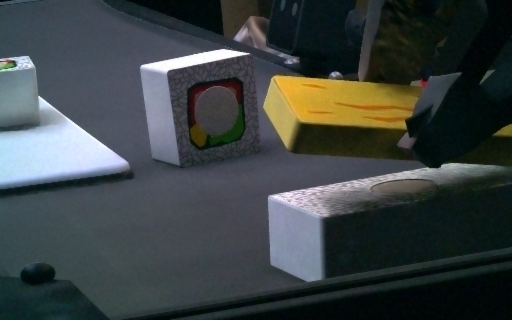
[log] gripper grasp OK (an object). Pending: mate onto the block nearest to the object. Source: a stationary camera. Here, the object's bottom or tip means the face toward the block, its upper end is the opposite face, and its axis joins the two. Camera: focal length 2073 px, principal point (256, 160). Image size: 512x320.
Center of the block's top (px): (403, 186)
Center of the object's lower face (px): (395, 137)
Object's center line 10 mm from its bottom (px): (405, 107)
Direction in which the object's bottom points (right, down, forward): [-0.25, 0.83, 0.49]
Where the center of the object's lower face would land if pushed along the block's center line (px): (398, 187)
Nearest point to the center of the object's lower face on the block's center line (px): (399, 136)

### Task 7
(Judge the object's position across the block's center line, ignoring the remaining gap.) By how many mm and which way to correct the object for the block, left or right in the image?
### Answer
1.3 mm right

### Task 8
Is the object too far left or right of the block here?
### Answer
left

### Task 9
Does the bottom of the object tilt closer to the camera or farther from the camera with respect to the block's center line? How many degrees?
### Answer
18° farther

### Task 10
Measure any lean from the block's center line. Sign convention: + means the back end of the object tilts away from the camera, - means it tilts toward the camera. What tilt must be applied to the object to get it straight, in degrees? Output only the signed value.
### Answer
+18

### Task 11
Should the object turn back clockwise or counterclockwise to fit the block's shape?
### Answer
counterclockwise

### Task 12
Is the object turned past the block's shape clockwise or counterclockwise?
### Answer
clockwise

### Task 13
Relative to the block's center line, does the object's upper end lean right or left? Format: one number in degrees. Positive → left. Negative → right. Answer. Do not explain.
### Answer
-20

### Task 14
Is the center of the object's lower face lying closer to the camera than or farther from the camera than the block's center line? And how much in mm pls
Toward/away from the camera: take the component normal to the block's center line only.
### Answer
0.9 mm closer

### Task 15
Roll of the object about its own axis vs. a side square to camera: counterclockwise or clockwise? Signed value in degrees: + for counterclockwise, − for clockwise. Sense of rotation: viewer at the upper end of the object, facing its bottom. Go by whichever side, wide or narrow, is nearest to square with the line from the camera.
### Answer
30
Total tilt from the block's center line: 27°
